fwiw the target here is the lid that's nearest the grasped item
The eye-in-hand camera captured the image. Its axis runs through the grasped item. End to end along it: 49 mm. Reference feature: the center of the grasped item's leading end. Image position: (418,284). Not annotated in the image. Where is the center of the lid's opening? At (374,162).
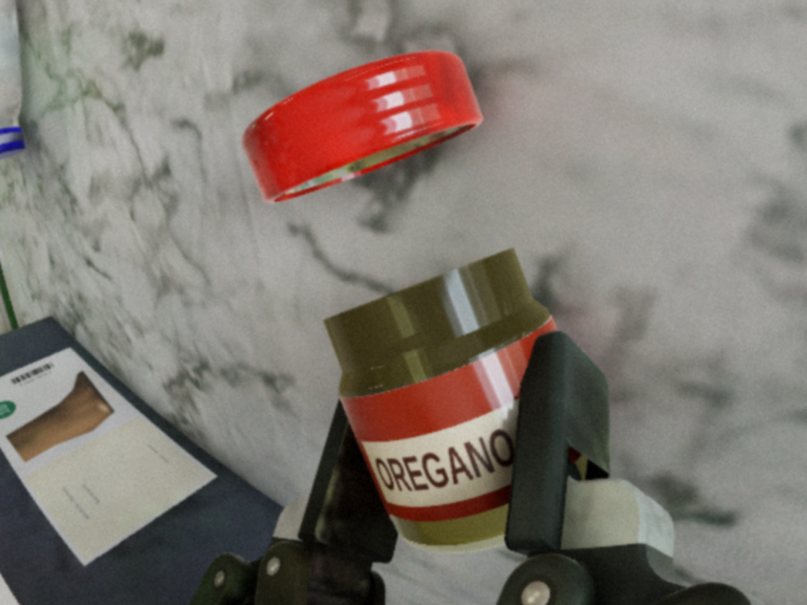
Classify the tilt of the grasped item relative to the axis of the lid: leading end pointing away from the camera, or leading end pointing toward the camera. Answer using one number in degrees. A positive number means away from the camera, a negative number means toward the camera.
11
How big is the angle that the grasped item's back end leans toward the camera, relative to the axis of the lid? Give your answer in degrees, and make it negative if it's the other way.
11
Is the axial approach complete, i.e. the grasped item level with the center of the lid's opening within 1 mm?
No
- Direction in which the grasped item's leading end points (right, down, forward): [-0.35, -0.93, 0.13]
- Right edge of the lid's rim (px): (475,125)
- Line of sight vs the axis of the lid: 86 deg
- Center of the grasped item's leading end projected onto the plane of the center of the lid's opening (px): (373,164)
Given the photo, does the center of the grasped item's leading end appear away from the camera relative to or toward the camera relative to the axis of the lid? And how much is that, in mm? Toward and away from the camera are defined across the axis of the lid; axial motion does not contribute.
Hard to tell from this view: somewhere between 3.0 mm toward and 12.0 mm away. A closer look or another angle would help.
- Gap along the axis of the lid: 25.1 mm
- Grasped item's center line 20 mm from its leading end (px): (453,377)
